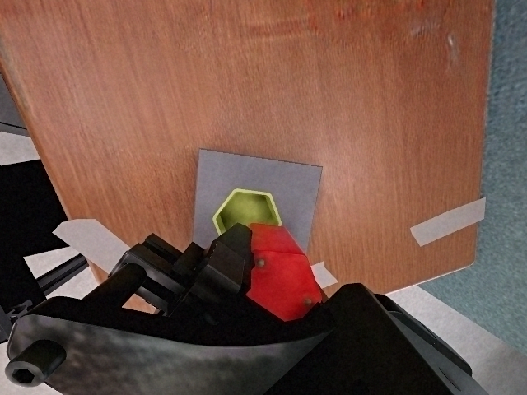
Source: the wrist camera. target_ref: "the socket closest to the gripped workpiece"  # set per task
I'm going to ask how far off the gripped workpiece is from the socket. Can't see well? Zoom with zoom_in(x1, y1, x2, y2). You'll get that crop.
zoom_in(180, 160, 350, 330)
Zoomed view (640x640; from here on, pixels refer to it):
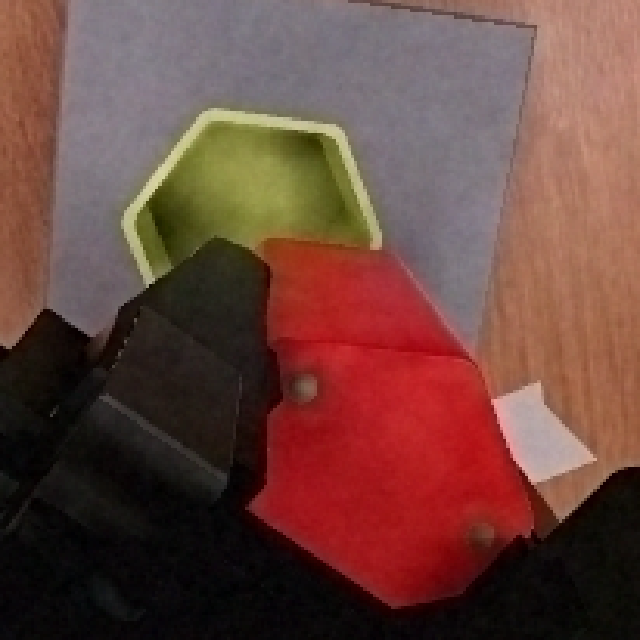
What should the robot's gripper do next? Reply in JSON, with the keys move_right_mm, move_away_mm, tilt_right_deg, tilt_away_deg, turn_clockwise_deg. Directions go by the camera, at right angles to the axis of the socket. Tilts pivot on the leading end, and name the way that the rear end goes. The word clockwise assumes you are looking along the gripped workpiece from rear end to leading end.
{"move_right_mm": -2.6, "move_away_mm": -17.9, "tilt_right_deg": 4, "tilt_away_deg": 4, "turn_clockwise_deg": 0}
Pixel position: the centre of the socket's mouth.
(253, 233)
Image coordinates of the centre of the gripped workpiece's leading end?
(309, 355)
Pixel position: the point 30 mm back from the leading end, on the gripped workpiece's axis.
(330, 465)
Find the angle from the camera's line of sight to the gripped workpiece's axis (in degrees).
26°
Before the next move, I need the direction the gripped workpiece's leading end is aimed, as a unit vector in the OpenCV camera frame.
[-0.09, -0.13, 0.99]
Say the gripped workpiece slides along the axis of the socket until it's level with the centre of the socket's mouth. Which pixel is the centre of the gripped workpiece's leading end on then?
(294, 312)
